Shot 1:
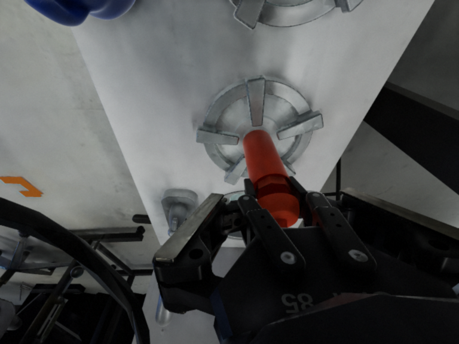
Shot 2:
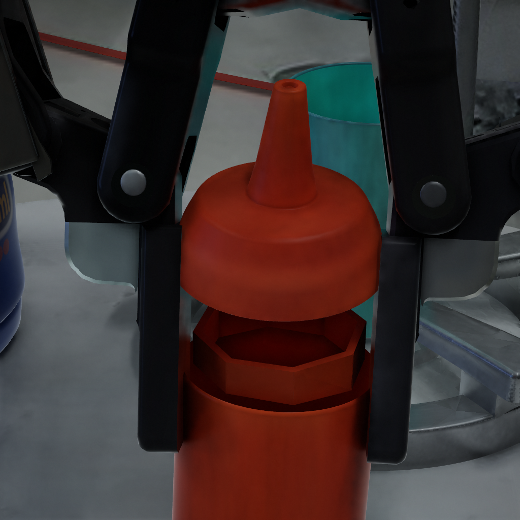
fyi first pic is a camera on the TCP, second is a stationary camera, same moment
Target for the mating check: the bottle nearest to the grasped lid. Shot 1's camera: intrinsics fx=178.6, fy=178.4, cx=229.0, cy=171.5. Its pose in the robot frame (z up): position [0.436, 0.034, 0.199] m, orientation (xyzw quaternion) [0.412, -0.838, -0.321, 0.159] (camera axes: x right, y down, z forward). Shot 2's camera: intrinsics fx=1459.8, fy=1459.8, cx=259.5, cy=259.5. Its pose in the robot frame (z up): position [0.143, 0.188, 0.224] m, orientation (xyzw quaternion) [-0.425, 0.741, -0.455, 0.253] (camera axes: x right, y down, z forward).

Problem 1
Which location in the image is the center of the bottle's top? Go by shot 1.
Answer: (273, 195)
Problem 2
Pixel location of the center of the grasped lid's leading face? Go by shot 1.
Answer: (275, 206)
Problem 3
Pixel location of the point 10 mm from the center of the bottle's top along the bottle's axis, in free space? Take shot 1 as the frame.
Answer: (275, 204)
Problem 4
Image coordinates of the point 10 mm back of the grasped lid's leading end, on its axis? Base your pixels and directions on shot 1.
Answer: (277, 217)
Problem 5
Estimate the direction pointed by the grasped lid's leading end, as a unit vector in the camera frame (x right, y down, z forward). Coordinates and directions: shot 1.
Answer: [-0.01, -0.72, 0.69]
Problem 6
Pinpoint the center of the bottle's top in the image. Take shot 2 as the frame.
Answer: (280, 326)
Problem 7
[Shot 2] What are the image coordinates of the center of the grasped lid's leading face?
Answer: (278, 265)
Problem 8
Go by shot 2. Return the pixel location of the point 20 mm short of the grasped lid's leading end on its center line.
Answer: (280, 157)
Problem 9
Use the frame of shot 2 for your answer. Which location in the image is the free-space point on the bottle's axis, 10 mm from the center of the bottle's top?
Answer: (282, 274)
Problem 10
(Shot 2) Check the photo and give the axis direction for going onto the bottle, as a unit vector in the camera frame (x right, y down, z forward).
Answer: [-0.01, 0.89, 0.46]
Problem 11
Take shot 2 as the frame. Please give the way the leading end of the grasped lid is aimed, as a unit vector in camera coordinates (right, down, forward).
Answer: [-0.01, 0.85, 0.52]
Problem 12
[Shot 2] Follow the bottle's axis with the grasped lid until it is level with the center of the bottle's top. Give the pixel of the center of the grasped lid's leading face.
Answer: (277, 326)
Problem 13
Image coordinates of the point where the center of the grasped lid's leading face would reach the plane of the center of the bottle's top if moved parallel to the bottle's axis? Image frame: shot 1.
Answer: (272, 195)
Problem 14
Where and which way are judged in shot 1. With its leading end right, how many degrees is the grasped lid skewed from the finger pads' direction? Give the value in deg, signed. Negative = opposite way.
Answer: 1
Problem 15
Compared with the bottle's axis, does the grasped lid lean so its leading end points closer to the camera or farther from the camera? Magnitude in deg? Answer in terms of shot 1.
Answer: 4 degrees closer
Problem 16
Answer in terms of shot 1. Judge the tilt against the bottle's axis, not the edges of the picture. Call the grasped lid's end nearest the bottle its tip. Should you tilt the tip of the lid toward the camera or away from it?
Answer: away
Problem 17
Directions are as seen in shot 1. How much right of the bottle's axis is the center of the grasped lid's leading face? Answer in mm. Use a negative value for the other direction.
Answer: -1
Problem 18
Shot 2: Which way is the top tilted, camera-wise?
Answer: Toward the camera.
